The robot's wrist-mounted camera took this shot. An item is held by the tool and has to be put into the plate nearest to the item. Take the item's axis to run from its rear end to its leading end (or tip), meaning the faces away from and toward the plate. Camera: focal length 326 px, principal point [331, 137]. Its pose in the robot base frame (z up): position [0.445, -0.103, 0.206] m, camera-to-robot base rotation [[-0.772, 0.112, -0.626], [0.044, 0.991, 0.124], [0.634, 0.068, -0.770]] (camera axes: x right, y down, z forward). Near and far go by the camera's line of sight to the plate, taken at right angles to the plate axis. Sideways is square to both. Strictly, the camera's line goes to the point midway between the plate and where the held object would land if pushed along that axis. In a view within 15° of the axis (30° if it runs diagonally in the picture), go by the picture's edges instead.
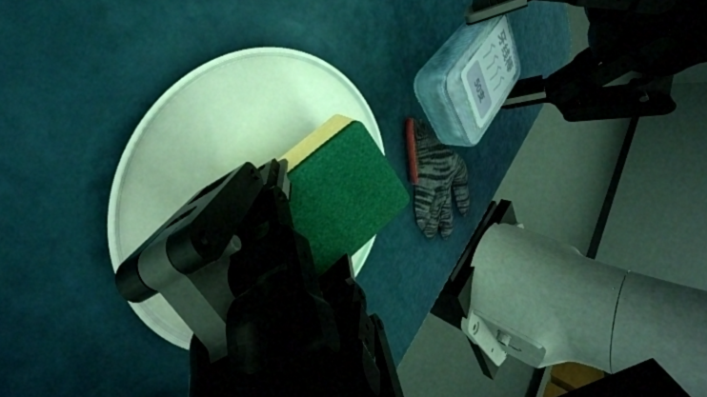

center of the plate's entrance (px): [287, 199]
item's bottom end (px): [301, 202]
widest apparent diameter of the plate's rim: 309 px
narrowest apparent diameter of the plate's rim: 254 px
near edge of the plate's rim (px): [137, 140]
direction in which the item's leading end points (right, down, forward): [-0.38, -0.17, 0.91]
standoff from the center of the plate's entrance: 18.1 mm
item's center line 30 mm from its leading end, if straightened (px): [331, 213]

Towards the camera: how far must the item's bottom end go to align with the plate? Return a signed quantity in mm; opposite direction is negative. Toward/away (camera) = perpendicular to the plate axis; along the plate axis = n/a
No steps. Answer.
-1.7

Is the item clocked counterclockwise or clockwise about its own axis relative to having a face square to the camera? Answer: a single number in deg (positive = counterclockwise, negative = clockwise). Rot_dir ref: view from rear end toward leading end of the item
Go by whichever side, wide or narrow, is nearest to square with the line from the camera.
-2

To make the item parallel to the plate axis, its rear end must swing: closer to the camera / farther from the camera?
farther

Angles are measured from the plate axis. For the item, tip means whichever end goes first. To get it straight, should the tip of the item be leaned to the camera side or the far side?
Lean it 13° to the camera side.

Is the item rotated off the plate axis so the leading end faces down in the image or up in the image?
up

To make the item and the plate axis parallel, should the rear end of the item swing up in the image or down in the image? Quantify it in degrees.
up, 12 degrees

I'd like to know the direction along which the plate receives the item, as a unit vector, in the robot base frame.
[0.00, 0.00, -1.00]

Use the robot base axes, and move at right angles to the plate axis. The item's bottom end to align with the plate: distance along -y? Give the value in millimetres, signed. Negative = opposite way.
-2.5

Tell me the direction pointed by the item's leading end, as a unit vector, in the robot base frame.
[-0.29, -0.07, -0.95]
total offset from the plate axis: 2.6 mm
